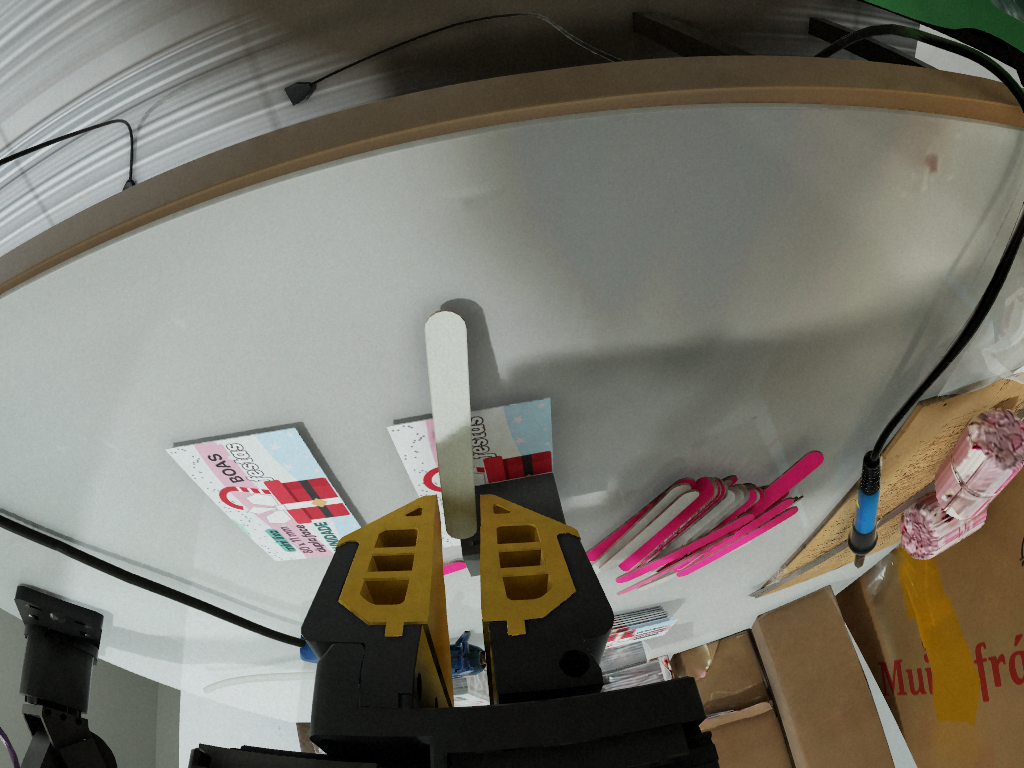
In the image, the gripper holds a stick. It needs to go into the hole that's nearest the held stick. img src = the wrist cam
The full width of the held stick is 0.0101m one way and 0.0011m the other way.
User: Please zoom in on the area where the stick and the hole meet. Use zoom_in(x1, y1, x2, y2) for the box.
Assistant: zoom_in(410, 470, 550, 610)
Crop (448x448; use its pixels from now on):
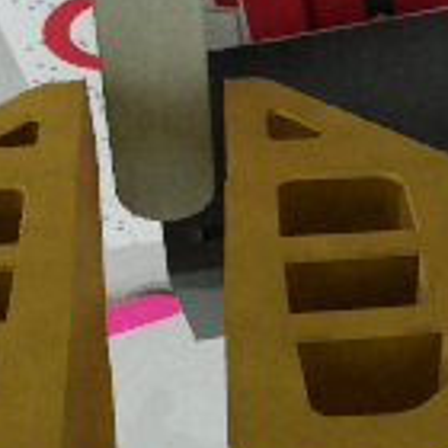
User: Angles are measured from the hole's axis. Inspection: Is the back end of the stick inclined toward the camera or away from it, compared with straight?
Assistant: The back end is inclined 13° away from the camera.
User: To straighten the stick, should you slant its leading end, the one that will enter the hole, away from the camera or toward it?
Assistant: away
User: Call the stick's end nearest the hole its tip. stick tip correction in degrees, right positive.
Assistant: 10
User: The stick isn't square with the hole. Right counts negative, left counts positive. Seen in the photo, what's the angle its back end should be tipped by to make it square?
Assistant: 10°
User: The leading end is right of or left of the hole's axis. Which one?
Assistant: left
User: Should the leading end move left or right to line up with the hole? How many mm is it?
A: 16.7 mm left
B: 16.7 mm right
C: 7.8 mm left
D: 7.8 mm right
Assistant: D
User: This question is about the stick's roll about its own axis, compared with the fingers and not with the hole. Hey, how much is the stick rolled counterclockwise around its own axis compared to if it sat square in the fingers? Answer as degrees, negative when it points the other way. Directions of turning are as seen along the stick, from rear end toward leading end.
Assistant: 2
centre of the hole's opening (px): (250, 225)
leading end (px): (168, 217)
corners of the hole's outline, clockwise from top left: (198, 226), (299, 208), (302, 223), (200, 242)
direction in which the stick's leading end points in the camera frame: [0.00, 0.84, 0.55]
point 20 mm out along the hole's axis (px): (224, 140)
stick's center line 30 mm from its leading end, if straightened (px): (111, 76)
